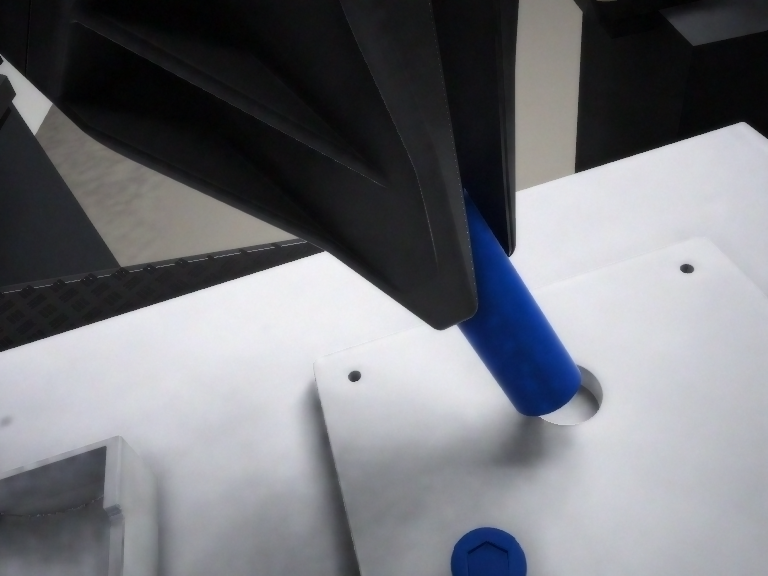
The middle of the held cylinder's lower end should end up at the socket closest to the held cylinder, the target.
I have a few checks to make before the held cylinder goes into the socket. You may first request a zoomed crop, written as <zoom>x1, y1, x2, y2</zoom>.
<zoom>410, 230, 700, 520</zoom>
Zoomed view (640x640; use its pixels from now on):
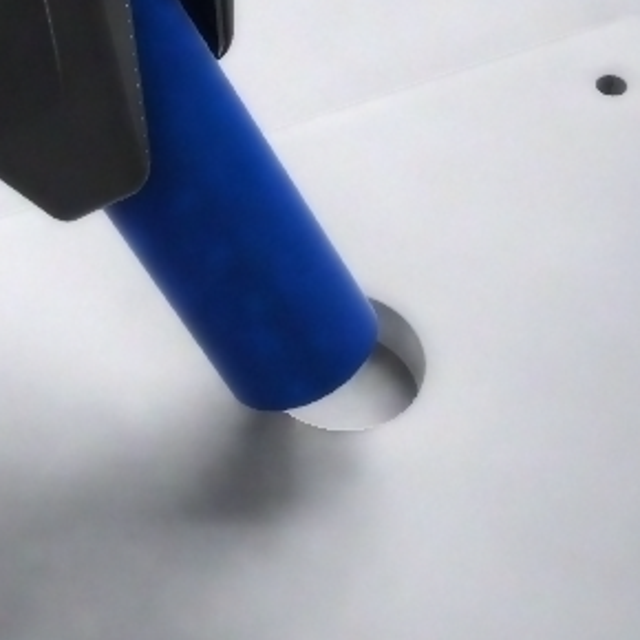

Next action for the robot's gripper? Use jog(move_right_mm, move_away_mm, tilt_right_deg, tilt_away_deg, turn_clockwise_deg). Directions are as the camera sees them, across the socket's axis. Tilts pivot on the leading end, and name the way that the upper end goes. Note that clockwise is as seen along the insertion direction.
jog(3.4, 5.9, 28, -13, 0)

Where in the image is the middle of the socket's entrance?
(338, 357)

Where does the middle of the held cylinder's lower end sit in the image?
(303, 352)

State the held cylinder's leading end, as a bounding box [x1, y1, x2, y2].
[229, 294, 379, 414]

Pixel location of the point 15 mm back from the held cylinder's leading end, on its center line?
(228, 241)

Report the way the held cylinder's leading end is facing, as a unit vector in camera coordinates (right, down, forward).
[0.55, 0.75, 0.36]

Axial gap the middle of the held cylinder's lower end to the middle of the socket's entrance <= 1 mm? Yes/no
No

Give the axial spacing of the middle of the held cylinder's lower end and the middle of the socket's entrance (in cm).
0.92

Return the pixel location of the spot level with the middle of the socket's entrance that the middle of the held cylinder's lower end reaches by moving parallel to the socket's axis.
(302, 404)
